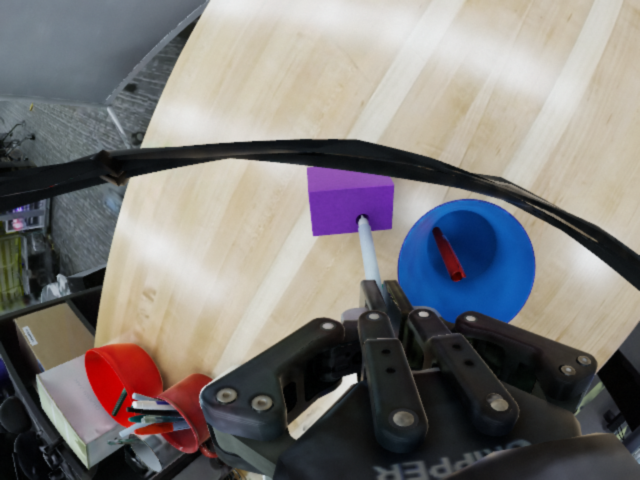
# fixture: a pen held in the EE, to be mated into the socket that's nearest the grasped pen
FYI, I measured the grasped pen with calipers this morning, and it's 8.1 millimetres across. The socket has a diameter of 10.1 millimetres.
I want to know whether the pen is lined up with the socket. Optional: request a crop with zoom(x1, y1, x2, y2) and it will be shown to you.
zoom(320, 150, 420, 250)
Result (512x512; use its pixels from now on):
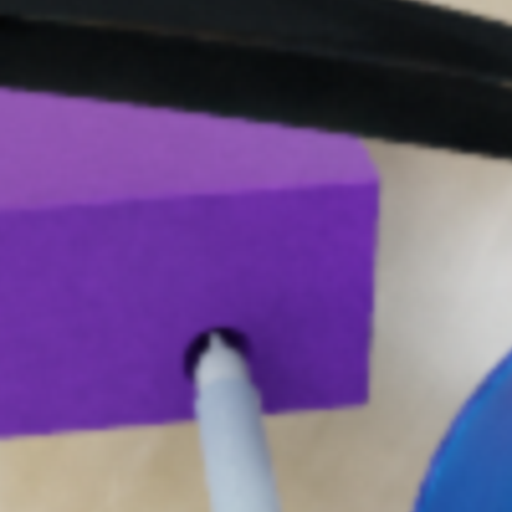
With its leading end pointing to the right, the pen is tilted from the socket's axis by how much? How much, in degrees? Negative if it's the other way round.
4
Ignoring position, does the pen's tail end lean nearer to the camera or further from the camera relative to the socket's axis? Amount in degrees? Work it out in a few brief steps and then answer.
If it were straight, the pen would be seen about 34° from end-on
It's seen about 38° from end-on
Its tail end leans 38 - 34 = 4° further from the camera, so its leading end points nearer to the camera
Answer: 4° further
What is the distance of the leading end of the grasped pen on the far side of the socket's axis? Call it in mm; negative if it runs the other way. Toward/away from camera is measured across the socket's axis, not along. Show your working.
Leading end at x=215, y=334, socket at x=219, y=359
Gap along the axis ≈ 1.2 mm
Pushed straight in, it lands at x=213, y=329
Its miss has a component of 30.5 px nearer to the camera
Scale that way ≈ 6.22 px/mm
Offset = 30.5 / 6.22 = 4.9 mm
Answer: -4.9
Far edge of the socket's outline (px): x=228, y=388
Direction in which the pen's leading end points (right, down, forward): [-0.01, -0.67, 0.74]
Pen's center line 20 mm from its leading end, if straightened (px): x=241, y=420
